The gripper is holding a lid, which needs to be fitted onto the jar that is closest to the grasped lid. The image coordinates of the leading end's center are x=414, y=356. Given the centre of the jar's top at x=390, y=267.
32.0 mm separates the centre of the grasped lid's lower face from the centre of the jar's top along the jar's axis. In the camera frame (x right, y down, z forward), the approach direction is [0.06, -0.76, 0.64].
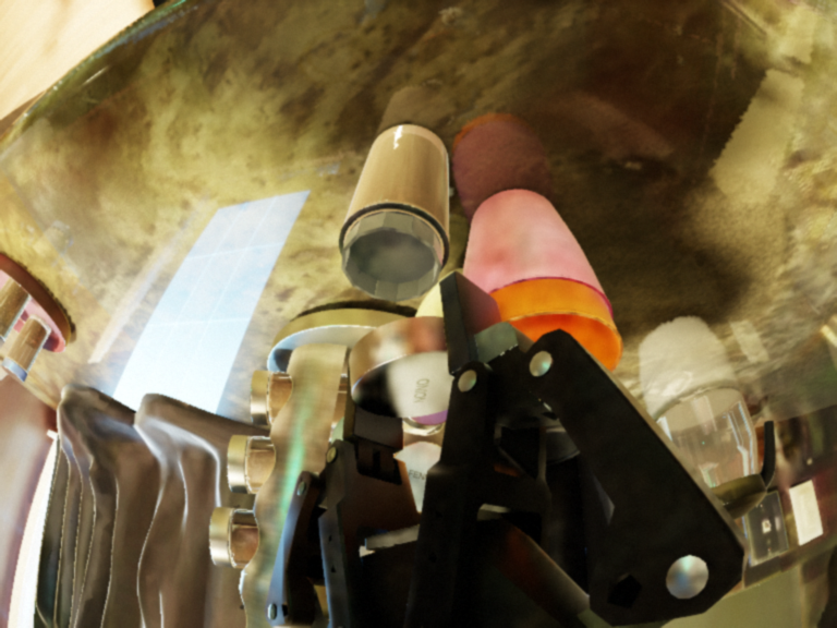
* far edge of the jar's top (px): x=388, y=301
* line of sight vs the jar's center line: 43°
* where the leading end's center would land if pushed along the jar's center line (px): x=419, y=287
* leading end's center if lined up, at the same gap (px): x=379, y=337
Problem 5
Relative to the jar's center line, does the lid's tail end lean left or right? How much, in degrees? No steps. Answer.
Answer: right, 12°
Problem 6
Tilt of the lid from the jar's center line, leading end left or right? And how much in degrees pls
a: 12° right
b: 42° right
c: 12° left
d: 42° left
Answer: c
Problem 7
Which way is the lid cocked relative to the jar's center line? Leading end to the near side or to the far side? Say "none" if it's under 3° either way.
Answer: none
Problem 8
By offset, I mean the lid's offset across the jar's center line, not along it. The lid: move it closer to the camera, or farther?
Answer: Closer
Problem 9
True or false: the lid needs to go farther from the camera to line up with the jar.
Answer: False
